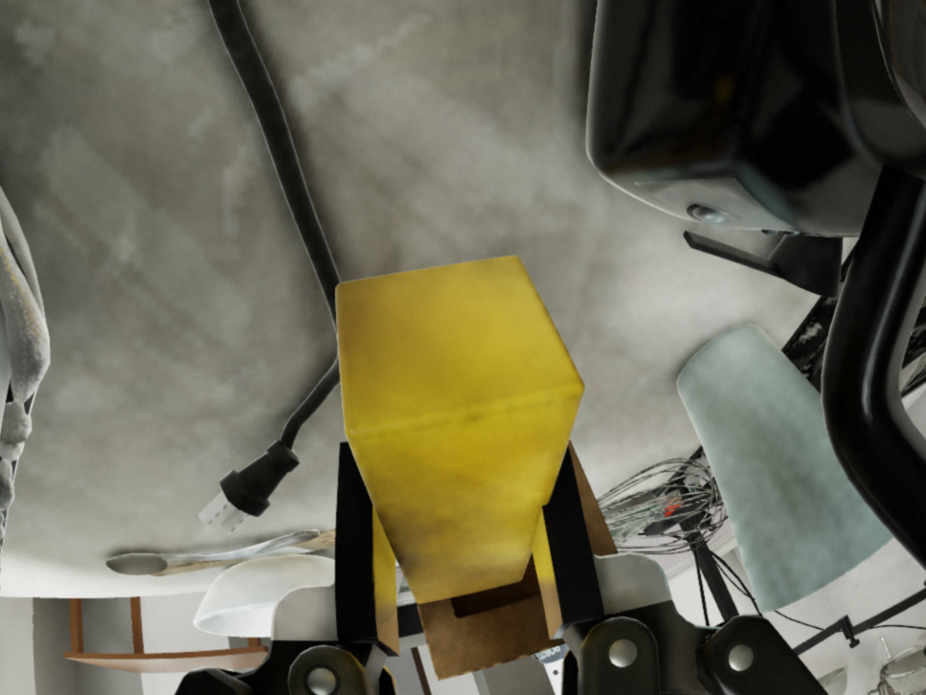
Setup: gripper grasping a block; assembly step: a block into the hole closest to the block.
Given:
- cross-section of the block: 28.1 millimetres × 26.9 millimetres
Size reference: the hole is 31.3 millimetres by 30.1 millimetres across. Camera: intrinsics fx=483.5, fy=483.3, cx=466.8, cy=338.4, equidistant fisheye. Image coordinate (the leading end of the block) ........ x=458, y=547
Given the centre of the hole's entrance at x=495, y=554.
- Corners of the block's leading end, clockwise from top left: x=398, y=513, x=496, y=493, x=523, y=581, x=416, y=605
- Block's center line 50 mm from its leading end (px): x=453, y=456
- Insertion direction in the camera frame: [0.02, 0.63, 0.77]
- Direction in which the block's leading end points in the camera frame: [0.00, 0.69, 0.72]

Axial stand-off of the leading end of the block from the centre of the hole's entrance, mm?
Unclear from nearly end-on: roughly 1 to 16 mm. A look from the side would settle it.
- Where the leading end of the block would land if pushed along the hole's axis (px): x=459, y=554
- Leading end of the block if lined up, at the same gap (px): x=496, y=547

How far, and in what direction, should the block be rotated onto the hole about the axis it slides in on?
2 degrees counterclockwise

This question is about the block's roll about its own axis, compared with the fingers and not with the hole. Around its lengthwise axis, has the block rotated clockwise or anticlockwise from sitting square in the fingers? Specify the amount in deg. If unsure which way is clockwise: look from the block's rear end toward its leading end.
Anticlockwise, 8°

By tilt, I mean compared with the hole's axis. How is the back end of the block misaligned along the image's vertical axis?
Tilted up

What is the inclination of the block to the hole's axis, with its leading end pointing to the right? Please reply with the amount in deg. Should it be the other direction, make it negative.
-1
